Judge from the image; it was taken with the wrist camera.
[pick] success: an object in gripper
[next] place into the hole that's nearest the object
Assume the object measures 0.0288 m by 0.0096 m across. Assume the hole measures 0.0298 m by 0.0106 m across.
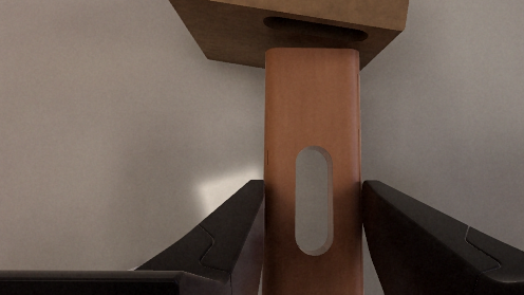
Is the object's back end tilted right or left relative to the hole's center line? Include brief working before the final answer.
Leading end at (311, 53)
50 mm back along its center line: (312, 218)
If it were straight, that would be at (286, 214)
The difference has a component of 25.8 px right
At about 3.37 px/mm, that's 25.8 / 3.37 = 7.7 mm
Its back end leans asin(7.7 / 50) = 9° that way, so its leading end points left
Answer: Right
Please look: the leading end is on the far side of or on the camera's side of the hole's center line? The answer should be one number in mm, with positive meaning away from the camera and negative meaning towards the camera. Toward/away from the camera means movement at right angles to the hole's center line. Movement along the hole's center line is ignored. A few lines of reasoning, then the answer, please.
Leading end at (311, 53), hole at (315, 29)
Gap along the axis ≈ 4.0 mm
Pushed straight in, it lands at (313, 41)
Its miss has a component of 11.6 px away from the camera
Scale that way ≈ 1.12 px/mm
Offset = 11.6 / 1.12 = 10.4 mm
Answer: 10.4
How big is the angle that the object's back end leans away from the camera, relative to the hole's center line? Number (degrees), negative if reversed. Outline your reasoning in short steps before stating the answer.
If it were straight, the object would be seen about 74° from end-on
It's seen about 69° from end-on
Its back end leans 74 - 69 = 5° towards the camera, so its leading end points away from the camera
Answer: -5
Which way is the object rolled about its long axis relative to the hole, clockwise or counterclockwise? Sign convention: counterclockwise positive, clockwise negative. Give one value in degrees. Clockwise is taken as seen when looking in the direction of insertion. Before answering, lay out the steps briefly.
Across its leading end, its midline runs from (265, 53) to (358, 54)
Matched to the hole, that would run from (265, 53) to (358, 54)
So it's rolled about 0°
Answer: 0
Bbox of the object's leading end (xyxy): [265, 47, 359, 59]
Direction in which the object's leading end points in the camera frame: [0.01, -0.99, 0.14]
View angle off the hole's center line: 71°
